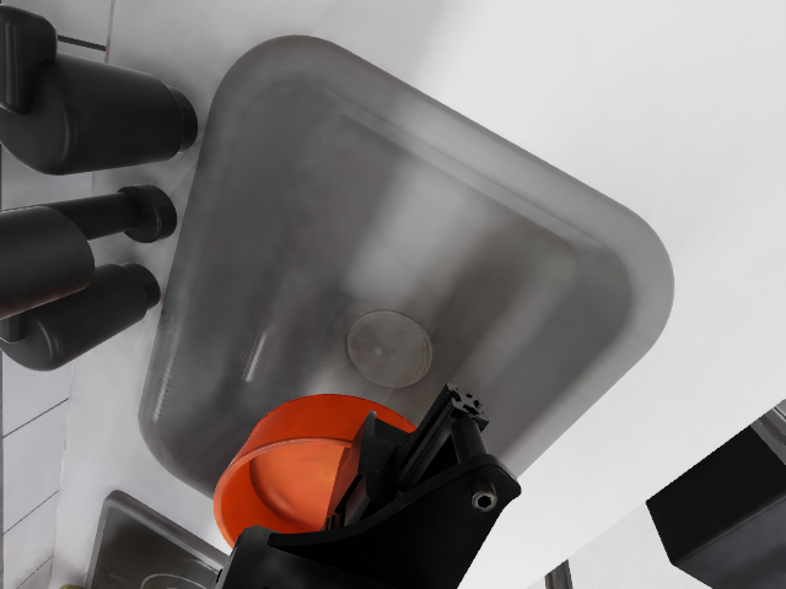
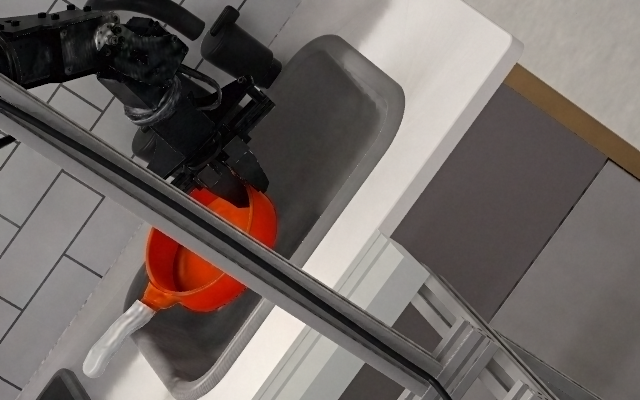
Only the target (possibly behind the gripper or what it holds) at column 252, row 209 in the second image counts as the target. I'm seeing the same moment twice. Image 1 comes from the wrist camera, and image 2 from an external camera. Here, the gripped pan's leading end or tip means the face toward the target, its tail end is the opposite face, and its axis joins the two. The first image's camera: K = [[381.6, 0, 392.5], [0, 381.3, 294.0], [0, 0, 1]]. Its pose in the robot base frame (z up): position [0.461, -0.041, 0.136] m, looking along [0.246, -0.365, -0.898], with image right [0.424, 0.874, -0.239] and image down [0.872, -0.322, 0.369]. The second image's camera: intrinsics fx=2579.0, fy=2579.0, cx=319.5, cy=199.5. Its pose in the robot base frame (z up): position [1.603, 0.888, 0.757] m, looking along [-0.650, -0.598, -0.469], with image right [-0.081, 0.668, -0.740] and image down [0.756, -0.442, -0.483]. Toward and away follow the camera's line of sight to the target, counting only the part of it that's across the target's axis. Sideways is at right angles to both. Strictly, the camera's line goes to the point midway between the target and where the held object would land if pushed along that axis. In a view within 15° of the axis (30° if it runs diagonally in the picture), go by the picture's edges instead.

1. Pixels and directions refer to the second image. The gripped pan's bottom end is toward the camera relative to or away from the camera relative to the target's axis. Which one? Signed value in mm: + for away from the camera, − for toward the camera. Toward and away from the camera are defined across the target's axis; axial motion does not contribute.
-16.3
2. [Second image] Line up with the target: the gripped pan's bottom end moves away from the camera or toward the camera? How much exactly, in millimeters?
Away, 16.3 mm
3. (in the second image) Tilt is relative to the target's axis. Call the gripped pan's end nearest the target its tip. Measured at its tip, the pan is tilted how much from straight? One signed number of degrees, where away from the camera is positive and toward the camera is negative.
+13°
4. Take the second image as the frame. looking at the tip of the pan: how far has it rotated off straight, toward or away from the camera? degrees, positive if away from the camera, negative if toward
+13°
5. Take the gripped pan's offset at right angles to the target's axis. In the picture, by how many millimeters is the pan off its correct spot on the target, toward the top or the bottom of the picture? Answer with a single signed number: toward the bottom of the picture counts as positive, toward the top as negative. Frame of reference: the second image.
+31.8 mm
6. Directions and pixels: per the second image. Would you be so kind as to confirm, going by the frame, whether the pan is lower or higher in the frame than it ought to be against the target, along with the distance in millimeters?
Lower, 31.8 mm
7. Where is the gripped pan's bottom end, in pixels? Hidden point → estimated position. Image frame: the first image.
[337, 471]
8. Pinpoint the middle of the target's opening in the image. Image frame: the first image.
[332, 391]
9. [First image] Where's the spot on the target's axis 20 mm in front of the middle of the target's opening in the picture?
[312, 421]
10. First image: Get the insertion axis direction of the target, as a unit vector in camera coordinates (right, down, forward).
[0.24, -0.37, 0.90]
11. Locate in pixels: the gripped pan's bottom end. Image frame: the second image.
[223, 249]
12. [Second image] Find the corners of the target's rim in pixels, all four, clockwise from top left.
[311, 34], [398, 106], [189, 398], [119, 302]
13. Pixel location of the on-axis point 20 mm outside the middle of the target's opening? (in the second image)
[229, 194]
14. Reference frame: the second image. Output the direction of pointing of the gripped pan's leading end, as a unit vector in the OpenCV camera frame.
[0.61, 0.46, 0.65]
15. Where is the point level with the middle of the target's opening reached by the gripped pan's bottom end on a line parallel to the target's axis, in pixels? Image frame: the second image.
[235, 257]
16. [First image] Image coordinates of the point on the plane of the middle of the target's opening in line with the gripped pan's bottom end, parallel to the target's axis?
[345, 454]
